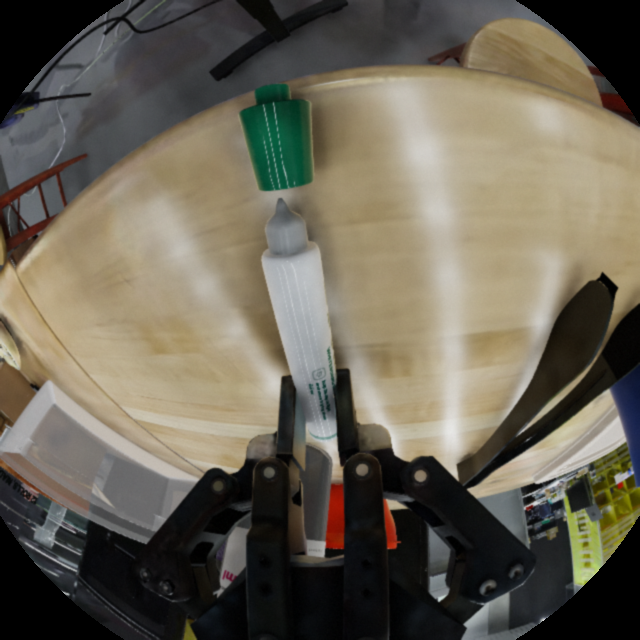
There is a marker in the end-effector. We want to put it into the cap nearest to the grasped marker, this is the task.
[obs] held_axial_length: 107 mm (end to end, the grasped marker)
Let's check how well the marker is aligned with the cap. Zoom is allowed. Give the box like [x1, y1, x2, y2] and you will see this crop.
[190, 160, 400, 370]
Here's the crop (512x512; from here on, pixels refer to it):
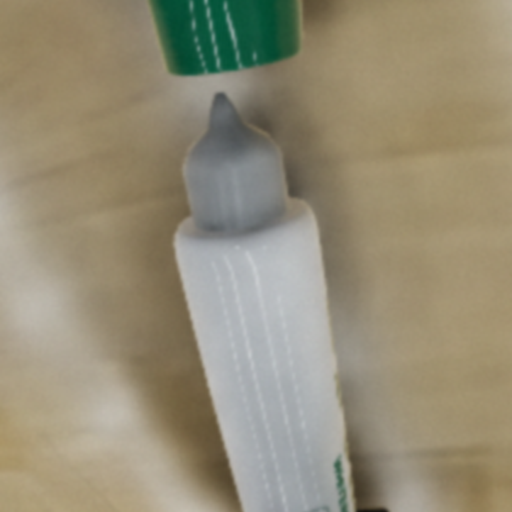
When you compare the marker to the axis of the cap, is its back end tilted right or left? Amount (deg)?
0°
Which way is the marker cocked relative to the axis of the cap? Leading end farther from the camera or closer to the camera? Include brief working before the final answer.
Leading end at (219, 92)
50 mm back along its center line: (286, 442)
If it were straight, that would be at (279, 419)
The difference has a component of 26.1 px closer to the camera
At about 4.49 px/mm, that's 26.1 / 4.49 = 5.8 mm
Its back end leans asin(5.8 / 50) = 7° that way, so its leading end points farther from the camera
Final answer: Farther
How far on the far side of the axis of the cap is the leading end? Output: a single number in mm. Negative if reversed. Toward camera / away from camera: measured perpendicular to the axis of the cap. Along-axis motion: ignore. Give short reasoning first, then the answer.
Leading end at (219, 92), cap at (234, 59)
Gap along the axis ≈ 3.9 mm
Pushed straight in, it lands at (213, 60)
Its miss has a component of 2.4 px farther from the camera
Scale that way ≈ 1.3 px/mm
Offset = 2.4 / 1.3 = 1.8 mm
Final answer: 1.8
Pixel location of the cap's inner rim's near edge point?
(237, 69)
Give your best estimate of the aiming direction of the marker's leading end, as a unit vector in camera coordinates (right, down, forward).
[-0.13, -0.83, -0.54]
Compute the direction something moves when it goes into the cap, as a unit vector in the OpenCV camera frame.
[-0.11, -0.76, -0.64]
